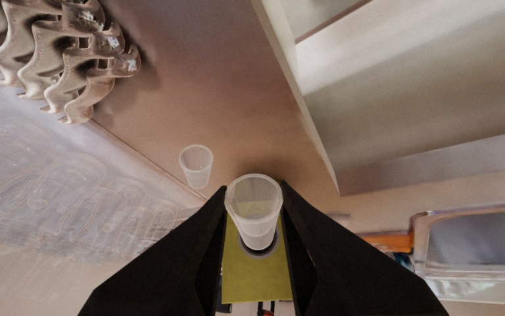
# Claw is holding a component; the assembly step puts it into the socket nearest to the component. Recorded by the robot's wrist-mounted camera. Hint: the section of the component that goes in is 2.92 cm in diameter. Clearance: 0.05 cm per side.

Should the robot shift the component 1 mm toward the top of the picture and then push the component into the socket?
Not yet. That move goes the wrong way. Swing the component's back end 21 degrees toward the bottom of the picture, pivoting on its leading end. Shift the component 1 mm toward the bottom of the picture. Then push it straight in.

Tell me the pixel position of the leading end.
(257, 233)

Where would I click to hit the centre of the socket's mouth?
(258, 235)

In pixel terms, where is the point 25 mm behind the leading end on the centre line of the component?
(255, 217)

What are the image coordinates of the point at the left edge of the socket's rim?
(240, 235)

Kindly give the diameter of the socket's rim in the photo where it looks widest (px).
40 px

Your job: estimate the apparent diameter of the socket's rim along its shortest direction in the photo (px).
37 px

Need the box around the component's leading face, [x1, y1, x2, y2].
[242, 218, 273, 250]

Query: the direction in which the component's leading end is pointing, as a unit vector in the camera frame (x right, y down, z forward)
[0.07, 0.72, 0.69]

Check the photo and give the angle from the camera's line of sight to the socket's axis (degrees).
2 degrees

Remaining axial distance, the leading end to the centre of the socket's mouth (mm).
Unclear when looking along the axis: probably 7 to 24 mm. A side view would settle it.

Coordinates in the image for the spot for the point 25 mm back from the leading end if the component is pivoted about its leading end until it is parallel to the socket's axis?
(257, 231)

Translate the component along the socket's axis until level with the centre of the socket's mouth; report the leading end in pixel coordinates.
(258, 234)

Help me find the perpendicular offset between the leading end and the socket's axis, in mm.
1 mm
